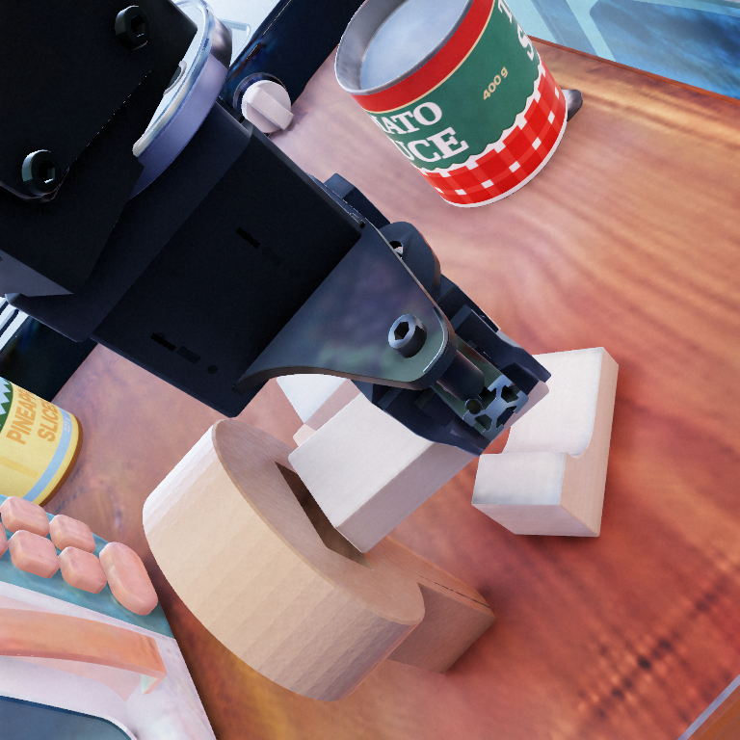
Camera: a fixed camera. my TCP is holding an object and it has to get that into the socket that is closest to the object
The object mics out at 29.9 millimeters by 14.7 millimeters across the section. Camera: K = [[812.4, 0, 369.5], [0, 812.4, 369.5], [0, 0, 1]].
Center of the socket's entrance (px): (322, 514)
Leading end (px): (323, 504)
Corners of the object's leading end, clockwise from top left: (285, 456), (314, 484), (364, 556), (334, 528)
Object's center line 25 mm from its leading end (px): (398, 439)
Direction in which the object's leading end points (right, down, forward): [-0.76, 0.65, -0.04]
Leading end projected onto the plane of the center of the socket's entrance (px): (317, 511)
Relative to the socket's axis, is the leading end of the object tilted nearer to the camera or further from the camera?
Nearer
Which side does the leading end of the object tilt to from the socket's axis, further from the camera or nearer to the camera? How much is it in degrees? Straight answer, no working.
Nearer, 9°
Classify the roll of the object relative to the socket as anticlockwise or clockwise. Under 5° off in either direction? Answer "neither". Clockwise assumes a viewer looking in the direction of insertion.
neither
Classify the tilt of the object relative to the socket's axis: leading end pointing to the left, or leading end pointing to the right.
Left
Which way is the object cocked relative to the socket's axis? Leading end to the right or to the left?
Left
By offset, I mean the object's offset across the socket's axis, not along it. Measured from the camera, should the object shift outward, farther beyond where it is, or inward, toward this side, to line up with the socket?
Outward
